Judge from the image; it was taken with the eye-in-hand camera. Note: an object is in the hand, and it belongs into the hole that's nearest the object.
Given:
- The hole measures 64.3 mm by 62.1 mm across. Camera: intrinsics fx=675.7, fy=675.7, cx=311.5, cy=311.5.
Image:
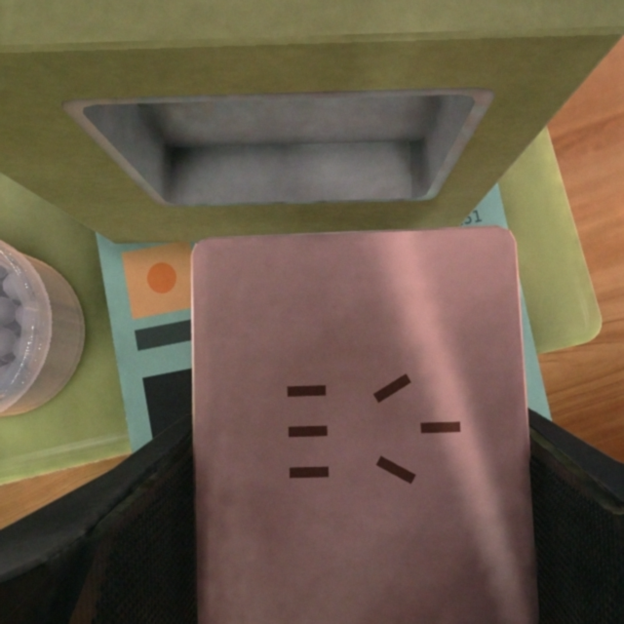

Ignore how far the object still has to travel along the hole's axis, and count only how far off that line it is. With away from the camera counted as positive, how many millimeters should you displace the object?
-14.0 mm
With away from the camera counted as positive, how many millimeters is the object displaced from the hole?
14.0 mm
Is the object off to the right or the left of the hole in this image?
The right
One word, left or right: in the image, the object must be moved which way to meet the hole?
left
